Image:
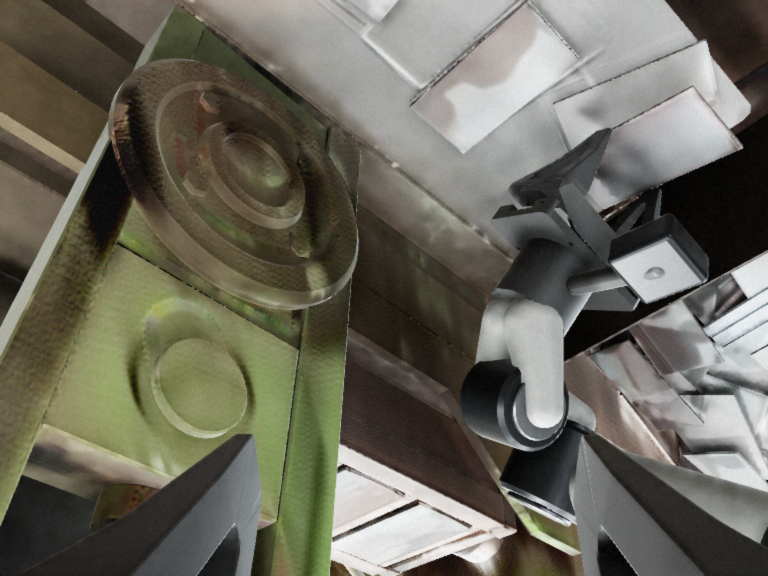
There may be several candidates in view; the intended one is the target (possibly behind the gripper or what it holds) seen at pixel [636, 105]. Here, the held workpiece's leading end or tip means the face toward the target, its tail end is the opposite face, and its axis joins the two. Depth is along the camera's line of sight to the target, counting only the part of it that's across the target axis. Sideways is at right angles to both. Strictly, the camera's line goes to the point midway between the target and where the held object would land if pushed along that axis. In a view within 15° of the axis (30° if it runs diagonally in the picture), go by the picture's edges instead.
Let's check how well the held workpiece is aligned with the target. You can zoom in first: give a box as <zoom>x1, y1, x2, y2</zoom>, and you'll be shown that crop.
<zoom>468, 0, 768, 300</zoom>
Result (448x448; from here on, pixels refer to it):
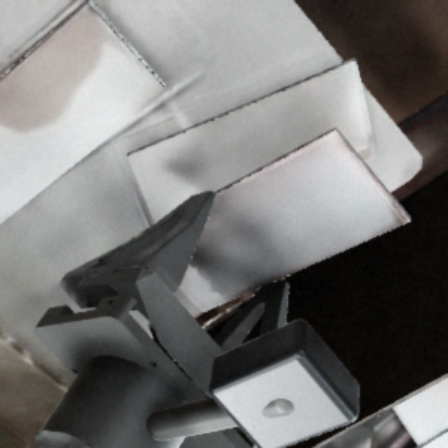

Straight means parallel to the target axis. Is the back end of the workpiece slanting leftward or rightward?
It slants leftward.

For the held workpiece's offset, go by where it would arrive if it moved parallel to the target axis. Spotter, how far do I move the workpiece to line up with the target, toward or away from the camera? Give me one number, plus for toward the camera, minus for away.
+3.3 mm

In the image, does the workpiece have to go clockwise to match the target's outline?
Yes.

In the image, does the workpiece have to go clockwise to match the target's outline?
Yes.

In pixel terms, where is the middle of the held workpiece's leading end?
[263, 227]

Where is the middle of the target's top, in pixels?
[252, 156]

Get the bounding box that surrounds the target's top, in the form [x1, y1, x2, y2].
[126, 59, 378, 241]

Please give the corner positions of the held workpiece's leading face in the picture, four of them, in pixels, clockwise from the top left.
[132, 235], [336, 126], [411, 217], [204, 309]

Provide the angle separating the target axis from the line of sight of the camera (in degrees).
36

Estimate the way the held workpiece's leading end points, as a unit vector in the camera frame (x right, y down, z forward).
[0.34, -0.76, 0.55]

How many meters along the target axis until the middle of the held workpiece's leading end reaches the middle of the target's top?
0.0522 m

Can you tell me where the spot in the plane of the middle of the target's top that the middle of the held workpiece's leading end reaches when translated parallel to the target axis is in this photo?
[240, 167]
